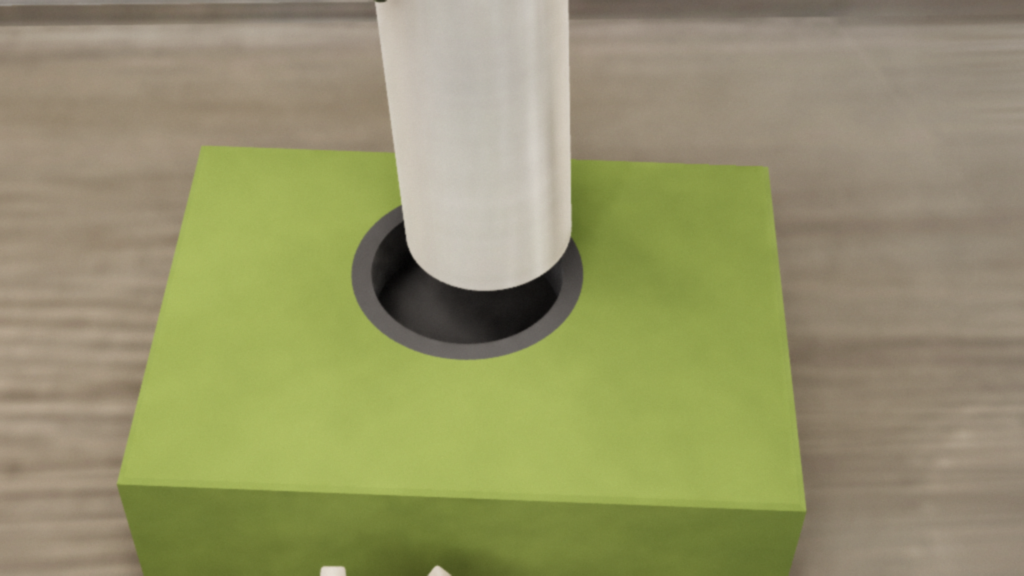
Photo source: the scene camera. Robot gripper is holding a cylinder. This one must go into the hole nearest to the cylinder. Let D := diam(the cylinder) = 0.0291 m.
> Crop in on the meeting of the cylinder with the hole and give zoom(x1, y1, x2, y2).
zoom(230, 0, 730, 500)
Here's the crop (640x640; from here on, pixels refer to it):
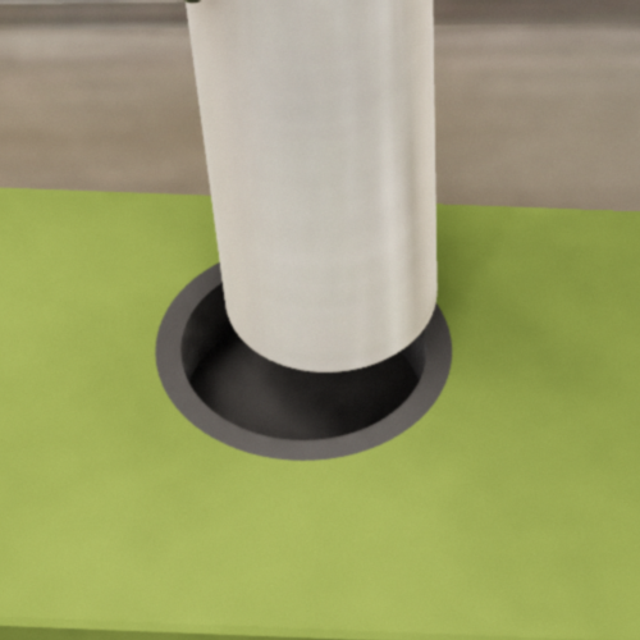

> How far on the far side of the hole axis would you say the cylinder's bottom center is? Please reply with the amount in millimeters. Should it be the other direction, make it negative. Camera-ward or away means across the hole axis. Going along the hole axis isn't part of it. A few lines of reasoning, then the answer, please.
Bottom at (331, 293), hole at (304, 346)
Gap along the axis ≈ 4.4 mm
Pushed straight in, it lands at (330, 315)
Its miss has a component of 30.8 px further from the camera
Scale that way ≈ 5.27 px/mm
Offset = 30.8 / 5.27 = 5.8 mm
So: +5.8

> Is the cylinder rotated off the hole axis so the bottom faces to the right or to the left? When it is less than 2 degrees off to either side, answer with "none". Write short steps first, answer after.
Bottom at (331, 293)
30 mm back along its center line: (319, 129)
If it were straight, that would be at (332, 127)
The difference has a component of 13.7 px to the left
At about 7.93 px/mm, that's 13.7 / 7.93 = 1.7 mm
Its top leans asin(1.7 / 30) = 3° that way, so its bottom points to the right
So: right

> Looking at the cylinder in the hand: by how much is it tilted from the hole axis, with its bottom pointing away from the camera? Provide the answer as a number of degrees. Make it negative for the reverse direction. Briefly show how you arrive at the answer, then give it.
If it were straight, the cylinder would be seen about 44° from end-on
It's seen about 44° from end-on
Its top leans 44 - 44 = 0°
So: 0

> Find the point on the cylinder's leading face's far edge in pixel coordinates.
(330, 219)

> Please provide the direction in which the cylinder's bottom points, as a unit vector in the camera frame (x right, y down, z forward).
[0.04, 0.66, 0.75]
